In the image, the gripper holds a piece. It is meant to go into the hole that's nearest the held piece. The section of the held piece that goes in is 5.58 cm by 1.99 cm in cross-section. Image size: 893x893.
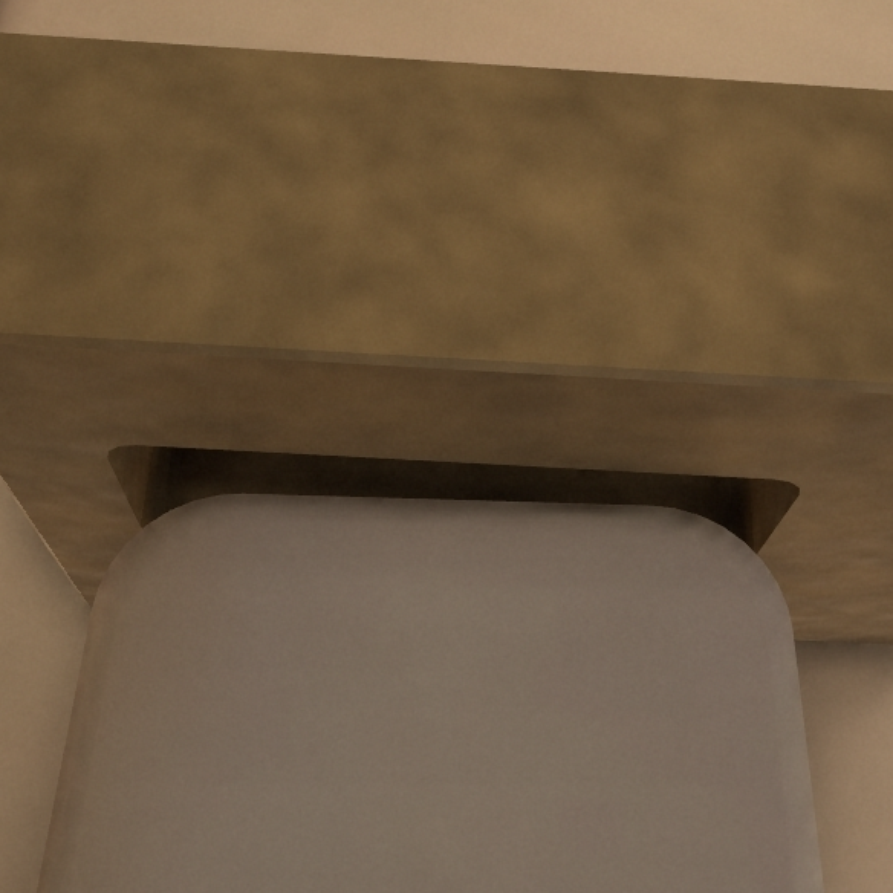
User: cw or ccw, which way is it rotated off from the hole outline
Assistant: ccw

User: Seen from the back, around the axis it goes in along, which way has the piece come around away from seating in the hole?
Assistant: Counterclockwise

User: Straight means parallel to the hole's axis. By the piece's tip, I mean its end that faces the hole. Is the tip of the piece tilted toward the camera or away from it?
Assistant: away

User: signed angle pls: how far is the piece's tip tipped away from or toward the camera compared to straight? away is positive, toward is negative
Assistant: +7°
